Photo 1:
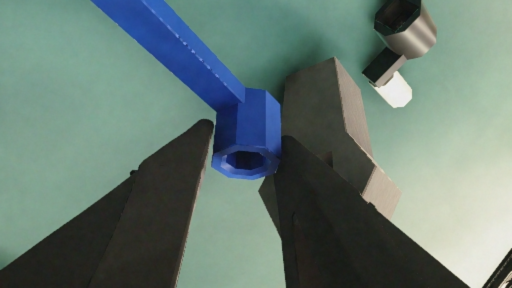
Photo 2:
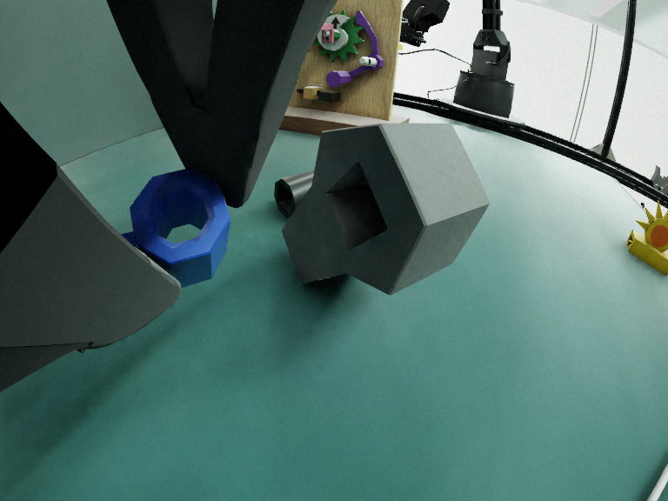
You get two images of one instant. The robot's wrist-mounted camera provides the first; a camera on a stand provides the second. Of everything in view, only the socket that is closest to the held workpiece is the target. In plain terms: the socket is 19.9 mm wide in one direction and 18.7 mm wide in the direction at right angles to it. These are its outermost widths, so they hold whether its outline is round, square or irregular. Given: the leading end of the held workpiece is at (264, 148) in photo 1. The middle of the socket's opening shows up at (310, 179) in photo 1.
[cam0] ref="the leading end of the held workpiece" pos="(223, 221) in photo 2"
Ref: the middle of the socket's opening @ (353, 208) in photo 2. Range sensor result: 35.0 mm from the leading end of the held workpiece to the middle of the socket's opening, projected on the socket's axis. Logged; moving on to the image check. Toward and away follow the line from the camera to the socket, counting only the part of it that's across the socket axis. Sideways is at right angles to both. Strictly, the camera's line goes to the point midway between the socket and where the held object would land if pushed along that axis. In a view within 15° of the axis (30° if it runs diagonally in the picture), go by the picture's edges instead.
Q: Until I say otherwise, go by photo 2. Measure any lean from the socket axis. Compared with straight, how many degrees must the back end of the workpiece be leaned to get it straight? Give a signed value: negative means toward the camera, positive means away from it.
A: -3°
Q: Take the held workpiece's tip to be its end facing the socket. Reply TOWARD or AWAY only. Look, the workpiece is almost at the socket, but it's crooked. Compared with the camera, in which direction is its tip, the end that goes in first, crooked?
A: TOWARD
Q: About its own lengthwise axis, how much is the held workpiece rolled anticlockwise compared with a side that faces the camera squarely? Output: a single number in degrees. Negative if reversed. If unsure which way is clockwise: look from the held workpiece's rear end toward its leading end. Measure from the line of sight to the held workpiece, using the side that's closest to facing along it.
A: 23
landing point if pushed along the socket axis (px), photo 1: (319, 187)
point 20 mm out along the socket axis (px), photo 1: (281, 159)
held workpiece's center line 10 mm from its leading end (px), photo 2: (178, 233)
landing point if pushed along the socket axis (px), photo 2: (355, 190)
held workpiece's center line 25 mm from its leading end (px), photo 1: (208, 104)
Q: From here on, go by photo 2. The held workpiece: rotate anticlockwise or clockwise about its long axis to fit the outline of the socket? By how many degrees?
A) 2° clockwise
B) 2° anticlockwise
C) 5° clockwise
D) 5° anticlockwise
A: C
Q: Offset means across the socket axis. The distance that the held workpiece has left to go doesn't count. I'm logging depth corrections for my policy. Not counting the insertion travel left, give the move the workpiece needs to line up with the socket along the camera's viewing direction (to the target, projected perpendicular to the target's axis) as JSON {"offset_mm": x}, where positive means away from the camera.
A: {"offset_mm": 2.6}
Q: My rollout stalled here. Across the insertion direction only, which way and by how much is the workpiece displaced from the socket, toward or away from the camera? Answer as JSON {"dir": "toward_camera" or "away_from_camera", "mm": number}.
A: {"dir": "toward_camera", "mm": 2.6}
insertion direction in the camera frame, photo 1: [0.60, 0.41, 0.69]
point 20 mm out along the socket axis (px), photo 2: (286, 226)
